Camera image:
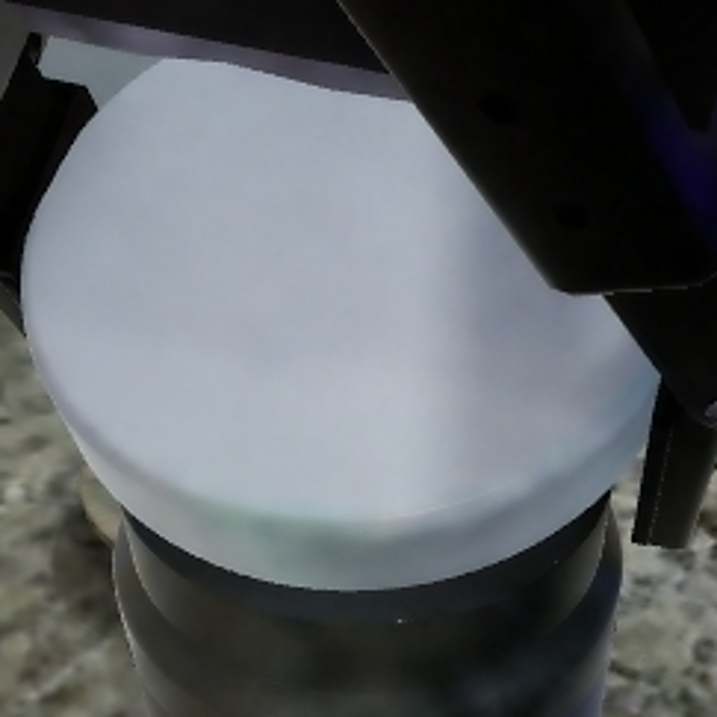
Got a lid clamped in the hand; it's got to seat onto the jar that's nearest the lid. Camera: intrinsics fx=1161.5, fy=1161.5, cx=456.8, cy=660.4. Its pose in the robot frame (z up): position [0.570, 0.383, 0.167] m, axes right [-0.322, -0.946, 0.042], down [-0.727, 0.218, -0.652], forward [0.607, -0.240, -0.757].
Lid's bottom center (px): (368, 309)
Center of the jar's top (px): (366, 437)
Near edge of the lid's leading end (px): (383, 592)
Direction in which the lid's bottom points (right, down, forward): [0.03, 0.39, 0.92]
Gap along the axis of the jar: 17.2 mm
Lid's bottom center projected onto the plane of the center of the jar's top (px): (370, 440)
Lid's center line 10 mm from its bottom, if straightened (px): (366, 219)
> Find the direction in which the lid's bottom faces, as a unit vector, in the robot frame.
[0.26, -0.16, -0.95]
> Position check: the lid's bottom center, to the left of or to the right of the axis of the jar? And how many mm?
Right, 0.5 mm
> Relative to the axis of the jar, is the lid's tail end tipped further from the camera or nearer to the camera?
Nearer
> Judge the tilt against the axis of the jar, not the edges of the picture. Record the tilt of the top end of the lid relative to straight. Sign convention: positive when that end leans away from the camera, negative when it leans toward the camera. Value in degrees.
-17°
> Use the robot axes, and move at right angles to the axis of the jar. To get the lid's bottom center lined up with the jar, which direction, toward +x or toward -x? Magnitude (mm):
+x, 0.6 mm
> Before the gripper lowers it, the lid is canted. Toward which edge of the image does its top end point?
Left
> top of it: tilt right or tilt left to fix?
right
